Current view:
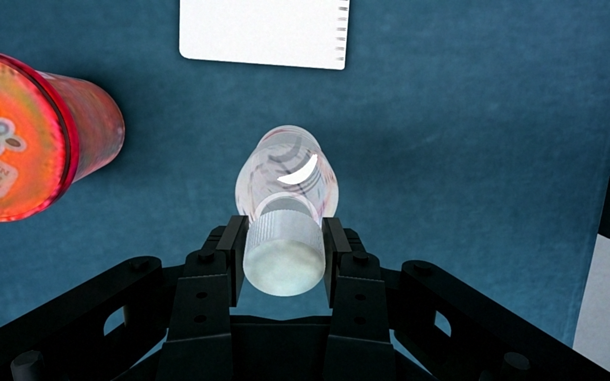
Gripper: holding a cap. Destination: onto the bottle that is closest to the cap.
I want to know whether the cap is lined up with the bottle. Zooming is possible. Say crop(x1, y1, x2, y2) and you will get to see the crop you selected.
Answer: crop(210, 150, 360, 300)
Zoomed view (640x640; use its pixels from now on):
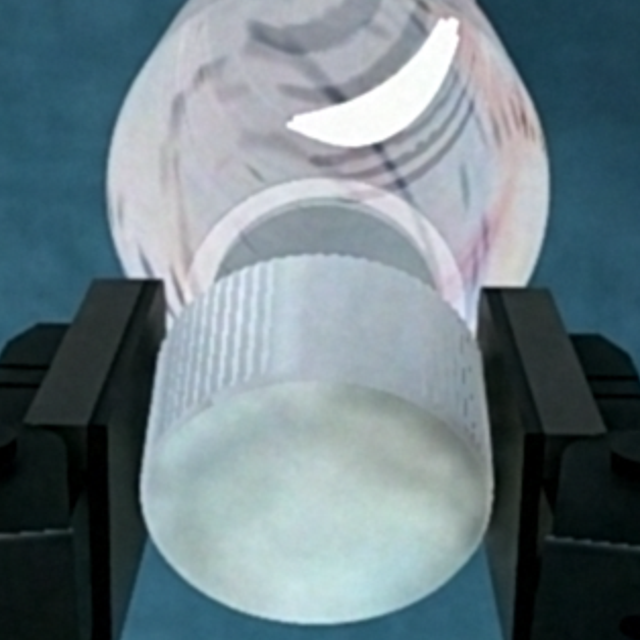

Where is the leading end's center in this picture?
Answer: (321, 382)

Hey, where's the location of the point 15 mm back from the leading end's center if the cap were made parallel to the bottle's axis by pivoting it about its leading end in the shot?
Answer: (318, 446)

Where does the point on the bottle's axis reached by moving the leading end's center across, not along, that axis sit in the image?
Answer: (321, 384)

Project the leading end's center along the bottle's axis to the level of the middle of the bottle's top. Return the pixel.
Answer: (323, 314)

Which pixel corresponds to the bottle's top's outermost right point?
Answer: (466, 320)

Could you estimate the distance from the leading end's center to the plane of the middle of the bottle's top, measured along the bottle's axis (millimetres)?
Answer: 20.0 mm

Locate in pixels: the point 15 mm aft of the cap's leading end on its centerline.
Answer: (318, 490)

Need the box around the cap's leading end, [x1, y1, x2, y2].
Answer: [156, 251, 484, 499]

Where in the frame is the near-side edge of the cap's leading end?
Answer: (326, 251)

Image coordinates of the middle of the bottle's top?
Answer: (324, 315)

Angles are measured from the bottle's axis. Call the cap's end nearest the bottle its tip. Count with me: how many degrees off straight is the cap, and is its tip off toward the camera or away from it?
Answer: 19 degrees, toward the camera.

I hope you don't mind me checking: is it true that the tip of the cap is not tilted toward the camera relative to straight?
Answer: No
